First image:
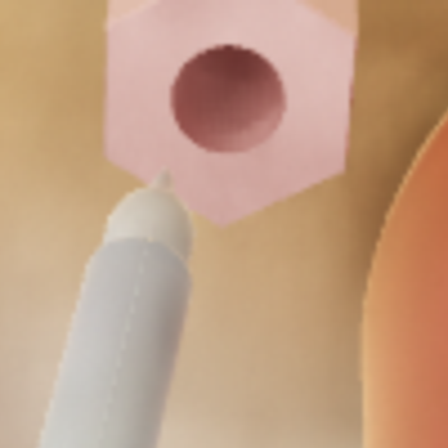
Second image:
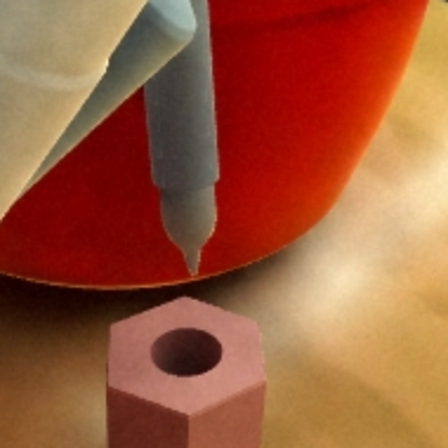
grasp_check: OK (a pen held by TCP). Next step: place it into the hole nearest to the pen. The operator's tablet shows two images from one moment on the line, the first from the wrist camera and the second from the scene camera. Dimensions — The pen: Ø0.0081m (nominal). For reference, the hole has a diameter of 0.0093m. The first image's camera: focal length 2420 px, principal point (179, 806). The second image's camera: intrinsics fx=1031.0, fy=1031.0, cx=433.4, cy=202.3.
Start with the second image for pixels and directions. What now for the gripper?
Swing the pen's tail end 6° right and 10° closer to the camera, pivoting on its leading end. Shift the pen 1 mm left and 5 mm closer to the camera. Then push it straight in.
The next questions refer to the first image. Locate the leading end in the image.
(167, 169)
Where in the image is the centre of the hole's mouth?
(228, 100)
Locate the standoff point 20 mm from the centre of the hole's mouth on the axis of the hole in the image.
(222, 218)
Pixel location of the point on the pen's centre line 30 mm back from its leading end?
(104, 424)
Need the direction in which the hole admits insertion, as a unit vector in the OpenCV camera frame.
[0.04, -0.66, 0.75]
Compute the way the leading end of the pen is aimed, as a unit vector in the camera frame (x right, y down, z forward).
[0.14, -0.76, 0.63]
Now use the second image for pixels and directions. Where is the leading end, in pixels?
(193, 275)
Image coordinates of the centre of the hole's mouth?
(186, 351)
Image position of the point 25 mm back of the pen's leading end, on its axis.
(179, 93)
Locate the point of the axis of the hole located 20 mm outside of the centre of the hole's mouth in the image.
(191, 230)
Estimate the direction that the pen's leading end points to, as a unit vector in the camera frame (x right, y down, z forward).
[-0.03, 0.90, 0.43]
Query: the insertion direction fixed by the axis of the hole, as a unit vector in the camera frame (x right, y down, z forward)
[-0.16, 0.82, 0.56]
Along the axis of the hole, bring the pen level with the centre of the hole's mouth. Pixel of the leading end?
(191, 327)
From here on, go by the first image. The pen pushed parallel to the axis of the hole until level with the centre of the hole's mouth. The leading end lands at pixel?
(171, 117)
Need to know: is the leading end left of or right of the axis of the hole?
Left
